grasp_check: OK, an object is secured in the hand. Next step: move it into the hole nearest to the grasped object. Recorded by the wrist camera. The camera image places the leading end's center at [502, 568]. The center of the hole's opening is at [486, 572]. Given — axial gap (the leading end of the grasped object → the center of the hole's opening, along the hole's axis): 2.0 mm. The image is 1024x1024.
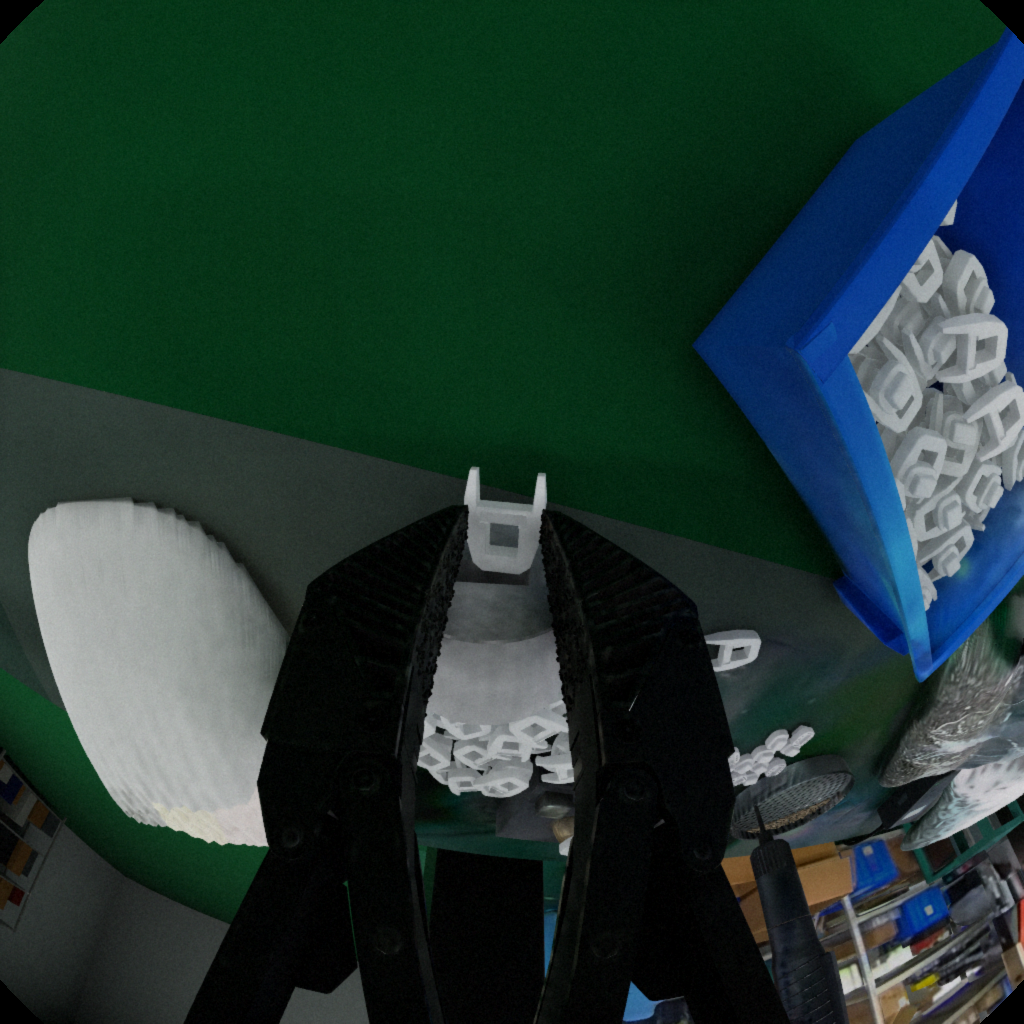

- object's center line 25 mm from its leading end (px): [506, 489]
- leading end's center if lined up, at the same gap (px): [486, 566]
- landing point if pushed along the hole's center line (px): [501, 573]
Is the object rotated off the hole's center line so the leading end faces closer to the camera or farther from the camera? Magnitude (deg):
closer, 7.2°
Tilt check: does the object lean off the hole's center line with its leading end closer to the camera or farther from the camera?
closer
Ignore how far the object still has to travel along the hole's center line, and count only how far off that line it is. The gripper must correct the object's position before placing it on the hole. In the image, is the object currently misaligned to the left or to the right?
To the right
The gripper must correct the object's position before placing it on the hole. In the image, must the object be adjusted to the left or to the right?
To the left
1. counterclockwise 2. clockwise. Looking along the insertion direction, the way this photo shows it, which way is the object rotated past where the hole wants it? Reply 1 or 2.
2
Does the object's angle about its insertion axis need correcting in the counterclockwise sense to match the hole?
Yes.
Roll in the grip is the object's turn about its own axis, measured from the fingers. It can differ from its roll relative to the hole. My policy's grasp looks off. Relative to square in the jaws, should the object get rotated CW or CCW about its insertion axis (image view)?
CCW
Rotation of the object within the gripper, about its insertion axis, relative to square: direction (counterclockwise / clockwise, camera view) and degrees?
clockwise, 8.1°
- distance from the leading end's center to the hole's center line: 4.5 mm
